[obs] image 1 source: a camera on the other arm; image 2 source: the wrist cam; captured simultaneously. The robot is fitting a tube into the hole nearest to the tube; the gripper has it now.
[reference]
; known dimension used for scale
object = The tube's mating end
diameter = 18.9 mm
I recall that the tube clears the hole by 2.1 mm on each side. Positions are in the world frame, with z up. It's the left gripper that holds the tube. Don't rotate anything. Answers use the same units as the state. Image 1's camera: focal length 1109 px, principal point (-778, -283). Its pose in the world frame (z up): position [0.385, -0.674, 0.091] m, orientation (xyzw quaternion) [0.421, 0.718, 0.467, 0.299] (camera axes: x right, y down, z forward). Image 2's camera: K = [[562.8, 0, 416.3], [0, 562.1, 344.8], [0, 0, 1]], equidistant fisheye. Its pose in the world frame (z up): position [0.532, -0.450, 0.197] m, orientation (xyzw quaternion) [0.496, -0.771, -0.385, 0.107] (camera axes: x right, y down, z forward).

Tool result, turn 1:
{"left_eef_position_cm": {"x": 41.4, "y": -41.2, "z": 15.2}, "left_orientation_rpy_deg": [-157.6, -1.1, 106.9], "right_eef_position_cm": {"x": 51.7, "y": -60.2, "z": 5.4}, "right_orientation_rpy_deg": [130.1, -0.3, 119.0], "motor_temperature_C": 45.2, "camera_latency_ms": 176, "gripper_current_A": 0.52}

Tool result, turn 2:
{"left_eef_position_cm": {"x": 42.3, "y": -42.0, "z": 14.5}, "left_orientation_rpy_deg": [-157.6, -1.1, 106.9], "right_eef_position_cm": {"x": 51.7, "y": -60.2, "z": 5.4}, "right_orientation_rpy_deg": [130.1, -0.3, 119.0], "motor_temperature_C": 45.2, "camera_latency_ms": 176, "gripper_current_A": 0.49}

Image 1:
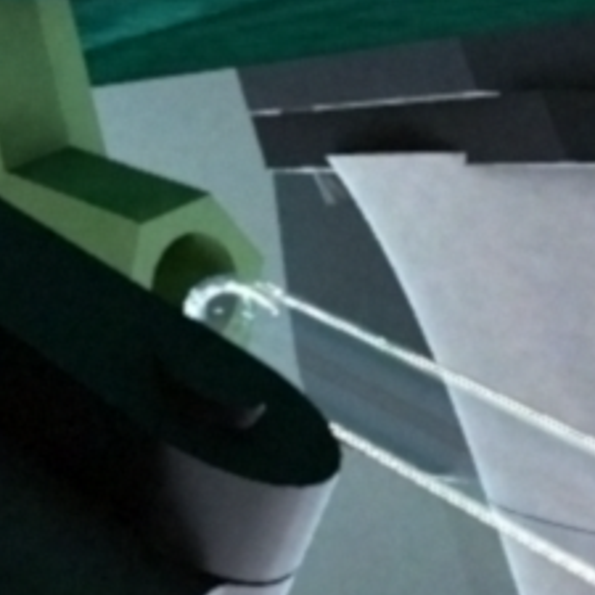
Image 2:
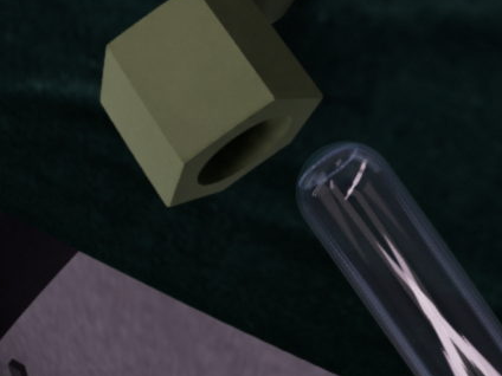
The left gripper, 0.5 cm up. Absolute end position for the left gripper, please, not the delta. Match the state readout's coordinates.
{"x": 42.3, "y": -42.0, "z": 15.0}

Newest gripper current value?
0.49 A

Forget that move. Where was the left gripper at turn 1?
{"x": 41.4, "y": -41.2, "z": 15.2}
